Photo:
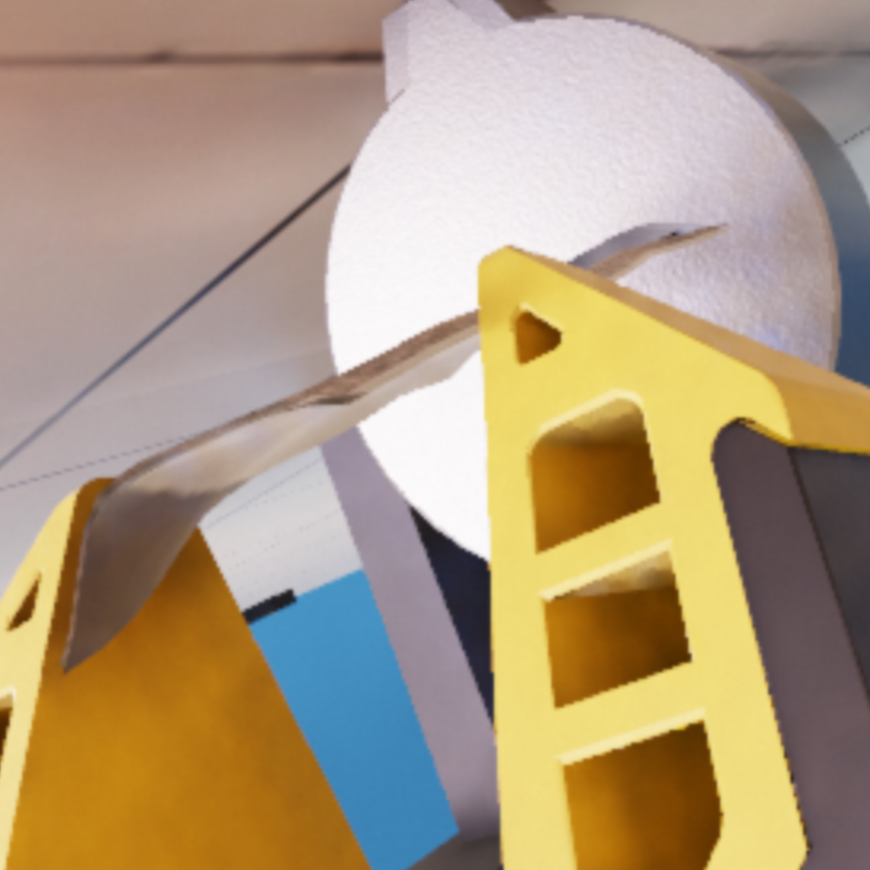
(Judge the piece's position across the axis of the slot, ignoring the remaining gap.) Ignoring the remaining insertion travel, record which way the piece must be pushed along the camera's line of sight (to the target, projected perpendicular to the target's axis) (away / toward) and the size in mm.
Away, 8.8 mm
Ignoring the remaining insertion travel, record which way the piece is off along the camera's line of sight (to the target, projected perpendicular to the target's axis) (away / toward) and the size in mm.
Toward, 8.8 mm
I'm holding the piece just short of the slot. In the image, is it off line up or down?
down
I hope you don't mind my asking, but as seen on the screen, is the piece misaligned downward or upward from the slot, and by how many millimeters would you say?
Downward, 1.1 mm
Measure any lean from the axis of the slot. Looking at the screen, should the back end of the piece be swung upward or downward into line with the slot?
upward
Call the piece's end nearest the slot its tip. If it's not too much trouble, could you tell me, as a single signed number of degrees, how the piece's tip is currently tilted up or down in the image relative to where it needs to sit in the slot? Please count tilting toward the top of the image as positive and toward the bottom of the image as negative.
+8.0°
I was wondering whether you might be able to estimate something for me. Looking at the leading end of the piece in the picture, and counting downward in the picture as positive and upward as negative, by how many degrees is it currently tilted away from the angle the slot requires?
-8.0°
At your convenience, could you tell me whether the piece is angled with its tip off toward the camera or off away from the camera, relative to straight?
Away
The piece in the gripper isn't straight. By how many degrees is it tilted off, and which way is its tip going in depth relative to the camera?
2.8°, tip away from the camera
